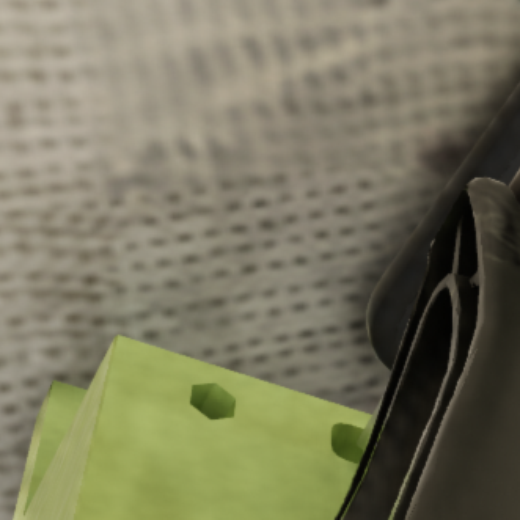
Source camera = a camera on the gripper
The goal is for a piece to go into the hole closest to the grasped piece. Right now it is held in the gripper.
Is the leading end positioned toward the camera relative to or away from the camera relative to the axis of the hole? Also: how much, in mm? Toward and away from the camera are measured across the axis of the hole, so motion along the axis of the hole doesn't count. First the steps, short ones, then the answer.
Leading end at (375, 447), hole at (359, 445)
Gap along the axis ≈ 3.2 mm
Pushed straight in, it lands at (365, 462)
Its miss has a component of 10.9 px toward the camera
Scale that way ≈ 4.84 px/mm
Offset = 10.9 / 4.84 = 2.3 mm
=> toward, 2.3 mm

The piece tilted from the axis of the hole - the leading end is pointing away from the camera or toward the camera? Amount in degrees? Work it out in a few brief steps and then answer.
If it were straight, the piece would be seen about 51° from end-on
It's seen about 38° from end-on
Its rear end leans 51 - 38 = 13° toward the camera, so its leading end points away from the camera
=> away, 13°

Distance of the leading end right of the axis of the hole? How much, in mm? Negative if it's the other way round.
2.0

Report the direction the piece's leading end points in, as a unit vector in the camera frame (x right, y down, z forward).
[-0.43, 0.68, 0.60]
